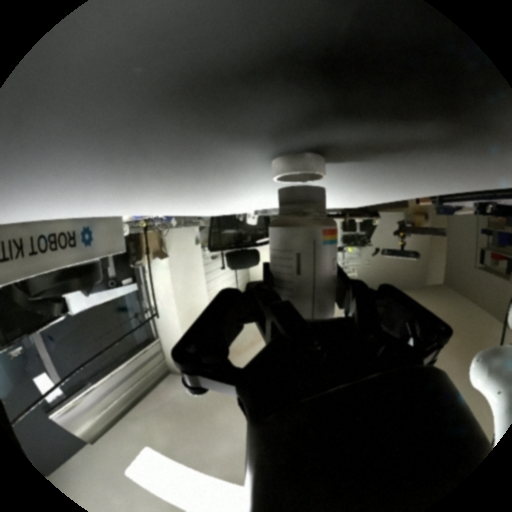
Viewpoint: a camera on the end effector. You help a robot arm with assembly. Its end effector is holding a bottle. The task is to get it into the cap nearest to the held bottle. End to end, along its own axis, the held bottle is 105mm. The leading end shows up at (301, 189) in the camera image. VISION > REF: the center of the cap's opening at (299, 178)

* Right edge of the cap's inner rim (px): (323, 177)
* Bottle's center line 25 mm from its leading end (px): (303, 223)
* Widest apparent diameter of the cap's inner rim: 47 px
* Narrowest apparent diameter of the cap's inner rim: 9 px
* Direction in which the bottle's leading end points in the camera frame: [-0.04, -0.99, -0.14]
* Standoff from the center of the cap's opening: 9.3 mm
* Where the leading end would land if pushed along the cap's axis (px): (300, 177)
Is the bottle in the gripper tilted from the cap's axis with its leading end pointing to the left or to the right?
Right
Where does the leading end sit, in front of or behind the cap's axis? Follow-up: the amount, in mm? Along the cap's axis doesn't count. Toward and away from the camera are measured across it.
Can't tell exactly from this view: somewhere between 16.0 mm in front and 1.0 mm behind. A closer look or another angle would help.
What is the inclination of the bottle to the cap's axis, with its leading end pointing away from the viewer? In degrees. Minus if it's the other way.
1
